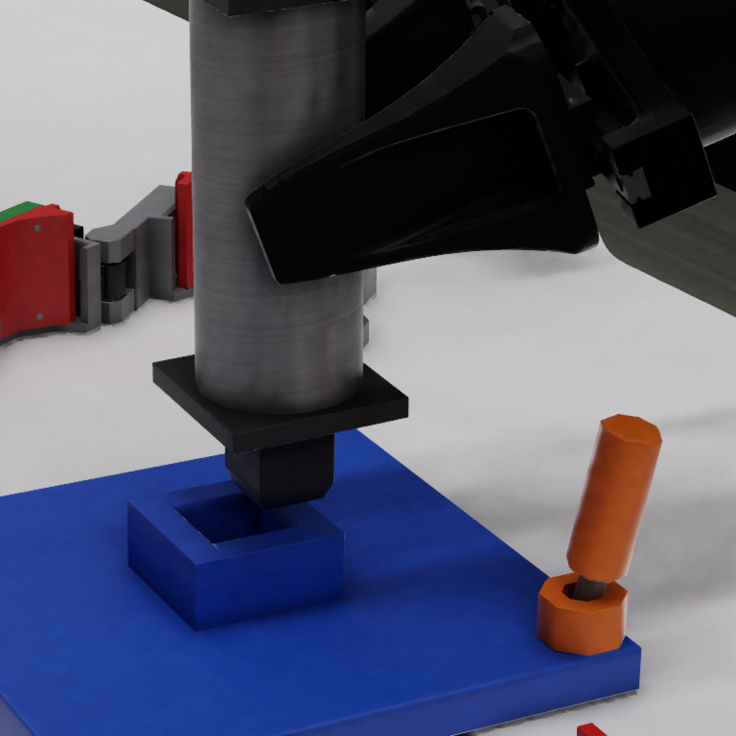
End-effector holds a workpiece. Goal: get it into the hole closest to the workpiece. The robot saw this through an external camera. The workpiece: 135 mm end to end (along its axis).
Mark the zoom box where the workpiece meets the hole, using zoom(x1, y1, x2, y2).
zoom(80, 220, 490, 630)
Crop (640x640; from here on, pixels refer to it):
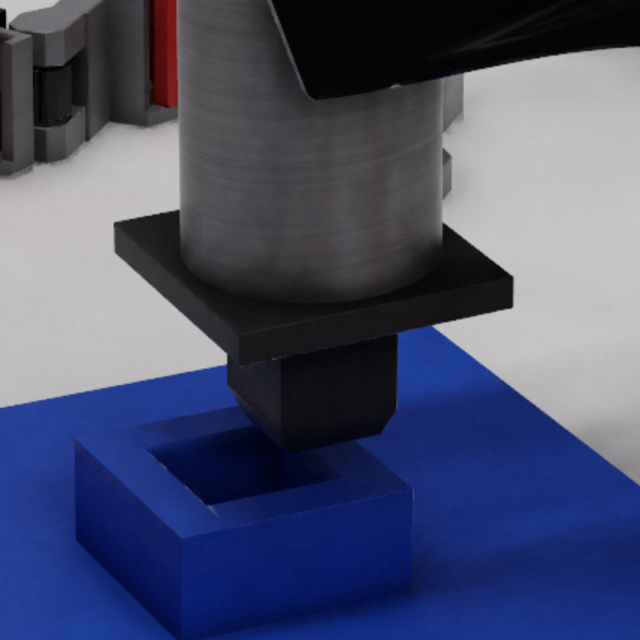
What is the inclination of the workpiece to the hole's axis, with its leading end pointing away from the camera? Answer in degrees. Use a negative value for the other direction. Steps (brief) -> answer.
Leading end at (312, 424)
50 mm back along its center line: (310, 127)
If it were straight, that would be at (315, 124)
The difference has a component of 3.3 px towards the camera
At about 2.36 px/mm, that's 3.3 / 2.36 = 1.4 mm
Its tail end leans asin(1.4 / 50) = 2° that way, so its leading end points away from the camera
Answer: 2
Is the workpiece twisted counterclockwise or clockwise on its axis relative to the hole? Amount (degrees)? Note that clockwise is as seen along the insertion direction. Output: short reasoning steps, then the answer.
Across its leading end, its midline runs from (262, 435) to (361, 413)
Matched to the hole, that would run from (262, 436) to (361, 413)
So it's rolled about 1° clockwise
Answer: 1° clockwise
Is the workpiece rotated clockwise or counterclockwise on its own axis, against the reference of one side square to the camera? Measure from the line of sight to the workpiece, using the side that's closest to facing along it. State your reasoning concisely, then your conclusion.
Across its leading end, its midline runs from (262, 435) to (361, 413)
Square to the camera, that would run from (256, 425) to (367, 424)
So it's rolled about 26° counterclockwise
Answer: Counterclockwise
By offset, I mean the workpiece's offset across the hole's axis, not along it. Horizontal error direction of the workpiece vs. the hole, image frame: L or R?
R
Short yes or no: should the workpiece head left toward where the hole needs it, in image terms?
Yes
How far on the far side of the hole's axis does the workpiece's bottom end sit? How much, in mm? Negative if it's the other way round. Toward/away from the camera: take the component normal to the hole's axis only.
-2.4
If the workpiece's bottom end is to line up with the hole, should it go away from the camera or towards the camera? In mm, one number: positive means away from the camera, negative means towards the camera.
2.4
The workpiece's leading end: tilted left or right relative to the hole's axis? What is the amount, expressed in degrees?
1° right
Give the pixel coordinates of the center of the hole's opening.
(242, 462)
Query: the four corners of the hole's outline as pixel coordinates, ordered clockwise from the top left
(146, 448), (274, 422), (339, 476), (208, 504)
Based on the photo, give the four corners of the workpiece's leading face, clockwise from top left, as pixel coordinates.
(238, 414), (337, 392), (386, 435), (286, 458)
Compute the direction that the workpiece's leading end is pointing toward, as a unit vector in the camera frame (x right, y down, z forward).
[-0.01, 0.92, 0.40]
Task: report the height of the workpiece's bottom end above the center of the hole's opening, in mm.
7.6
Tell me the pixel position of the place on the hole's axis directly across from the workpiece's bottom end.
(242, 418)
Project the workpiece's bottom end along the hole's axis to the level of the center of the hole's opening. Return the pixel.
(311, 469)
